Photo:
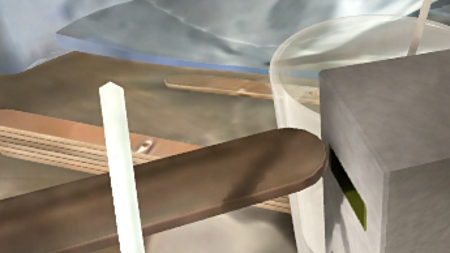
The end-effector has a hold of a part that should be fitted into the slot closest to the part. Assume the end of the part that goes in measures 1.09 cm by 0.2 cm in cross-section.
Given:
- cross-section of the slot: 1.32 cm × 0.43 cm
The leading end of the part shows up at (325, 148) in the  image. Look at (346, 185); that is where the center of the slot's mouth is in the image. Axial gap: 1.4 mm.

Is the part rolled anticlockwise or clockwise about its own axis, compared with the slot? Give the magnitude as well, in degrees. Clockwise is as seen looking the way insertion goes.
7 degrees clockwise
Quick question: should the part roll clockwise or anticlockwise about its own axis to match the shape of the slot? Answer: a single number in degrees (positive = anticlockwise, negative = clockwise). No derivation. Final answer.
7
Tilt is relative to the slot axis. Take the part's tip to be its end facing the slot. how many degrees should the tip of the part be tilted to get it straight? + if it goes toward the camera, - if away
-3°
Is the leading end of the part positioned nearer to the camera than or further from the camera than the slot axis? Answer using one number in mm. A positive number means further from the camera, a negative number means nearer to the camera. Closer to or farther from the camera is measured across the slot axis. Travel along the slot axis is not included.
1.0
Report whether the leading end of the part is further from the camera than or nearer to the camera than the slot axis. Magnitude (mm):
1.0 mm further
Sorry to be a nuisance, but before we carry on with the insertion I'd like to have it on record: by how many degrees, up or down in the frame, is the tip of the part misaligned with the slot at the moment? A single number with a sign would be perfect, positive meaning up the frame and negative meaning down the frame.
+3°
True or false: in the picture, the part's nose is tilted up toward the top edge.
True
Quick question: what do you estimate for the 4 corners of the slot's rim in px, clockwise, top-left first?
(330, 145), (364, 204), (364, 228), (330, 169)
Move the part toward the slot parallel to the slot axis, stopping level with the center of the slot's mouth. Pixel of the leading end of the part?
(335, 146)
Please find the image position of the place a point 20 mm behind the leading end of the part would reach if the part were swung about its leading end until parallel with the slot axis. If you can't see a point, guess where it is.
(171, 180)
